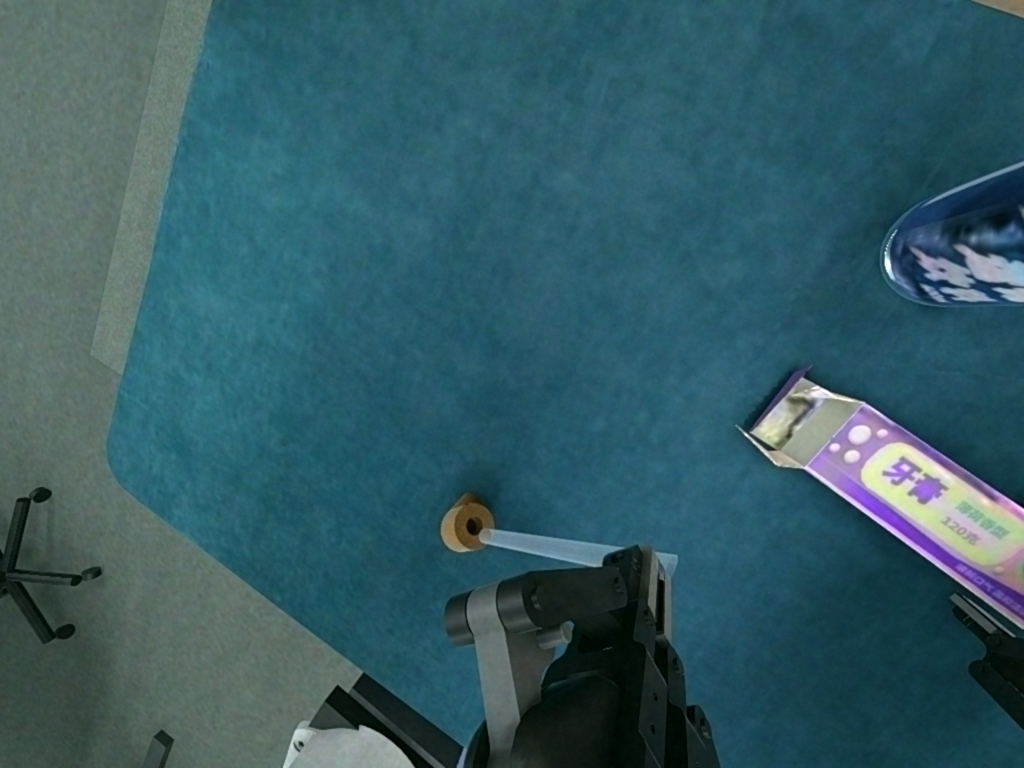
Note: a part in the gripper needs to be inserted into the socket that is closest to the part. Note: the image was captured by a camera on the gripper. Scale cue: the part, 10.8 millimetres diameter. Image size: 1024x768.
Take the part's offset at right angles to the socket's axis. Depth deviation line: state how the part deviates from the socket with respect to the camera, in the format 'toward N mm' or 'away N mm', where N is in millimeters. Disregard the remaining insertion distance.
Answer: away 3 mm
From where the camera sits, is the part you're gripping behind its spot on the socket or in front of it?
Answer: Behind
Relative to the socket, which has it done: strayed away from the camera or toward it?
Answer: away
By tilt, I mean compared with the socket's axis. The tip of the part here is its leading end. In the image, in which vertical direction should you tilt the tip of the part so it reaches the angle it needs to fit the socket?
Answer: Down
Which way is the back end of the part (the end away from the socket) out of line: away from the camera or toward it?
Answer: Toward it
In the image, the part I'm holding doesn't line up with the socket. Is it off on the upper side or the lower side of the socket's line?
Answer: lower
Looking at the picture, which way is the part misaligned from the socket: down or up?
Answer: Down
